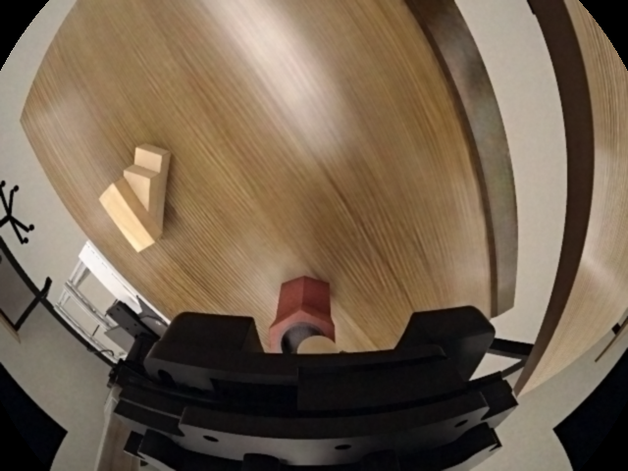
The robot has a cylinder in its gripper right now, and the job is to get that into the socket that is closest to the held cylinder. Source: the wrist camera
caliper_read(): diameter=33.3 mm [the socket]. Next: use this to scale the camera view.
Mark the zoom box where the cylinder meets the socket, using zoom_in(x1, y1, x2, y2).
zoom_in(220, 270, 370, 420)
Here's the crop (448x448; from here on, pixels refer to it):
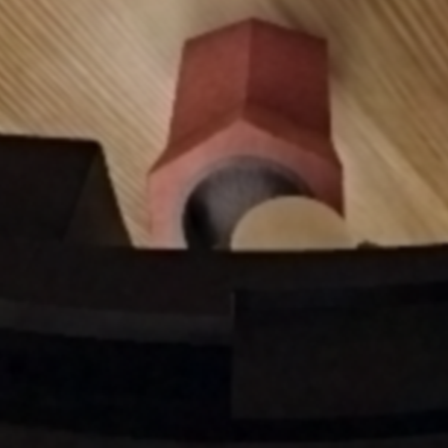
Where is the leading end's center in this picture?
(292, 250)
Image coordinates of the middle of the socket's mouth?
(247, 226)
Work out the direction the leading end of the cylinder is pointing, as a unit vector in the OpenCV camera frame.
[-0.02, 0.00, 1.00]
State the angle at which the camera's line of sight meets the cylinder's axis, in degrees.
28
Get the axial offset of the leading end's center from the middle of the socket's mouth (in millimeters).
12.5
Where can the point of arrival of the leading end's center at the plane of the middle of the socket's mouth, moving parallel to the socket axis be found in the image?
(291, 234)
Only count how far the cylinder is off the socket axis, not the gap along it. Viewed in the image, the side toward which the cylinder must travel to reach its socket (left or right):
Left
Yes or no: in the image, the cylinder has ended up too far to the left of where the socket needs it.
No
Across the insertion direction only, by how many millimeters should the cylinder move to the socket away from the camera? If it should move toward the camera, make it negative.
-2.0 mm
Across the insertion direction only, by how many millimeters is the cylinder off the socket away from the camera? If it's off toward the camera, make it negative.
+2.0 mm
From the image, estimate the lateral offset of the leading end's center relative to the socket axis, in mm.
11.1
